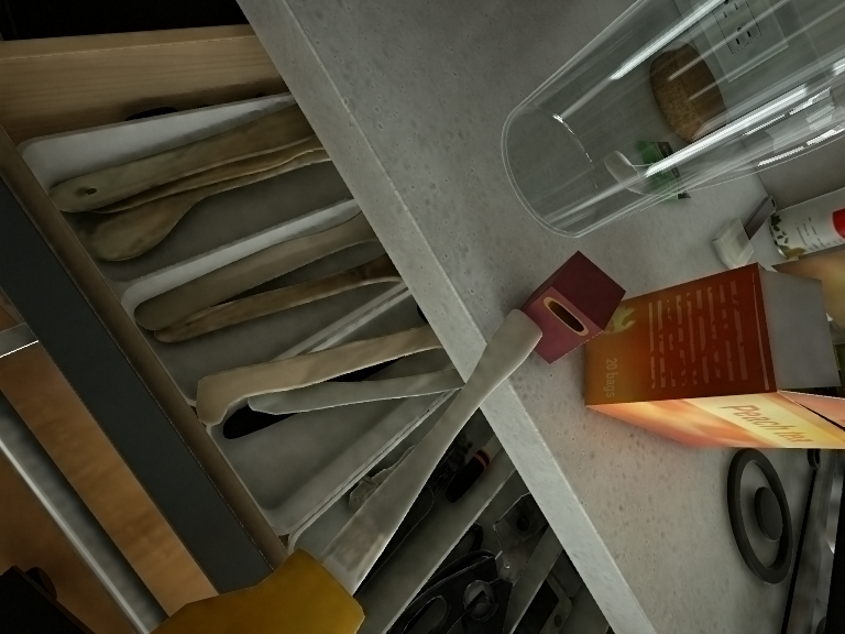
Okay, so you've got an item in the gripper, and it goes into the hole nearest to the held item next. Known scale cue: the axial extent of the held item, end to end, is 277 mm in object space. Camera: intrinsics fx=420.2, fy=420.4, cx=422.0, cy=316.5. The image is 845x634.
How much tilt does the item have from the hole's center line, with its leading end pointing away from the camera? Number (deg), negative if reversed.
+6
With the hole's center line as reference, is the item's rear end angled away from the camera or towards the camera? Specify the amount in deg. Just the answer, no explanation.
towards, 6 degrees
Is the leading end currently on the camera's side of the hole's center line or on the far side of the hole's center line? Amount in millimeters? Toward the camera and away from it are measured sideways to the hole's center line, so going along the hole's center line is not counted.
far side, 13 mm
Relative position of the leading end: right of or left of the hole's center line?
left
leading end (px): [528, 320]
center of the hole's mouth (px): [565, 316]
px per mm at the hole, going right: 1.9
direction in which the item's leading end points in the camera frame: [0.56, -0.53, 0.64]
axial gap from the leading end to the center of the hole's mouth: 6 mm
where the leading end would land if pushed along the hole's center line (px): [533, 314]
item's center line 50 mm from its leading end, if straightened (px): [484, 379]
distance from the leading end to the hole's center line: 20 mm
